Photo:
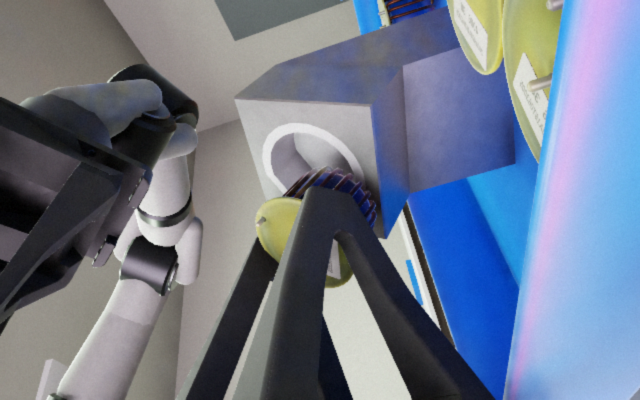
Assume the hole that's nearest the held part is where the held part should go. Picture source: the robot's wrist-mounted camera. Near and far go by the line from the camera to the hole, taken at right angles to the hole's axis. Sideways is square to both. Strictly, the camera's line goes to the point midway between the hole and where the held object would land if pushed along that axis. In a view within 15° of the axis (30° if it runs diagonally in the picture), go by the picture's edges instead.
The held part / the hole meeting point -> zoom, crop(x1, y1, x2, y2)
crop(230, 80, 470, 320)
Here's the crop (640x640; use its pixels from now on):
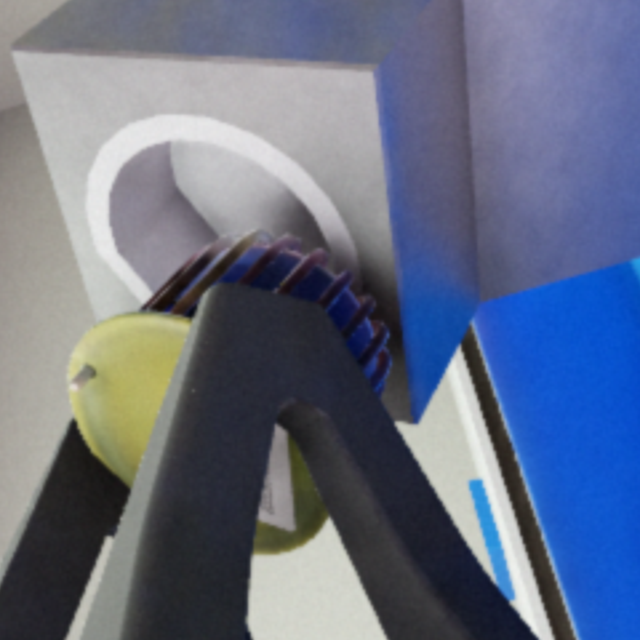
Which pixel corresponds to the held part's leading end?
(294, 317)
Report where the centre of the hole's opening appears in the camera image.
(218, 252)
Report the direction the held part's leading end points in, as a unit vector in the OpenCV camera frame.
[0.48, -0.56, 0.68]
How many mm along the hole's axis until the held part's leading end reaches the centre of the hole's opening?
2.1 mm
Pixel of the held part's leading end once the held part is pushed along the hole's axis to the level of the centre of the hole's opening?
(300, 307)
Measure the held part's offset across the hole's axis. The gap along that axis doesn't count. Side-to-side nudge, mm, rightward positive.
-13.4 mm
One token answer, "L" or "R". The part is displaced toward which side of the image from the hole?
R
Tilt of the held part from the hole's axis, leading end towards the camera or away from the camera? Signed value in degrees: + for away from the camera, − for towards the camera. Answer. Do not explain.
1
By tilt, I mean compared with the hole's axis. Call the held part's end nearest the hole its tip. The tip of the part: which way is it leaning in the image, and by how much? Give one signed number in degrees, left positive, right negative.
-3°
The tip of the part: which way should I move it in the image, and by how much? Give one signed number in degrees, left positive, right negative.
3°
